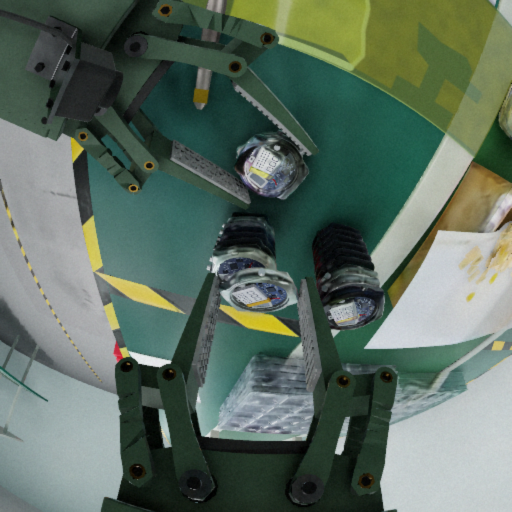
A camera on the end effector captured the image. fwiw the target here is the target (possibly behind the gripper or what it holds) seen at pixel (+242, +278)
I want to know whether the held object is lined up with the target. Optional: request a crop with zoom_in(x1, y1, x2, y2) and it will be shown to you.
zoom_in(140, 180, 330, 370)
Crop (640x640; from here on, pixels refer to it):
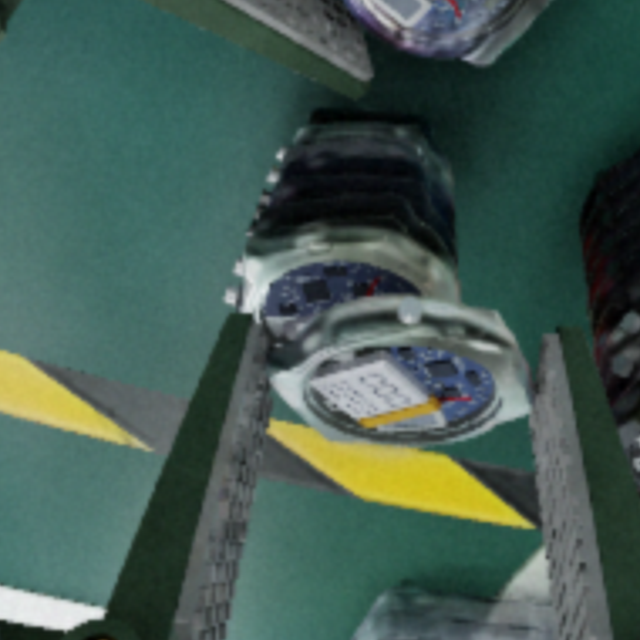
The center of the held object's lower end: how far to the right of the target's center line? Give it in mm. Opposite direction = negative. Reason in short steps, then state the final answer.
Leading end at [404, 356], target at [345, 332]
Gap along the axis ≈ 5.5 mm
Pushed straight on, it lands at [405, 335]
Its miss has a component of 60.2 px right
Scale that way ≈ 5.06 px/mm
Offset = 60.2 / 5.06 = 11.9 mm
Final answer: 11.9
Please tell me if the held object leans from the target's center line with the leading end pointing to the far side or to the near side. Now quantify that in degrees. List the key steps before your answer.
If it were straight, the held object would be seen about 49° from end-on
It's seen about 58° from end-on
Its back end leans 58 - 49 = 9° to the far side, so its leading end points to the near side
Final answer: Near side, 9 degrees
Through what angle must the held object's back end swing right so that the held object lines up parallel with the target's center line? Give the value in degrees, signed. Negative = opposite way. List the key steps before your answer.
Leading end at [404, 356]
10 mm back along its center line: [402, 401]
If it were straight, that would be at [402, 397]
The difference has a component of 1.4 px right
At about 5.37 px/mm, that's 1.4 / 5.37 = 0.3 mm
Its back end leans asin(0.3 / 10) = 2° that way, so its leading end points left
Final answer: -2
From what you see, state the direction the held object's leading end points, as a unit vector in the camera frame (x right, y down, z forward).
[0.04, -0.78, 0.62]
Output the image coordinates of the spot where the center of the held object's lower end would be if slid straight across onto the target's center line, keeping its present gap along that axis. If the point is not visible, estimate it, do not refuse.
[342, 352]
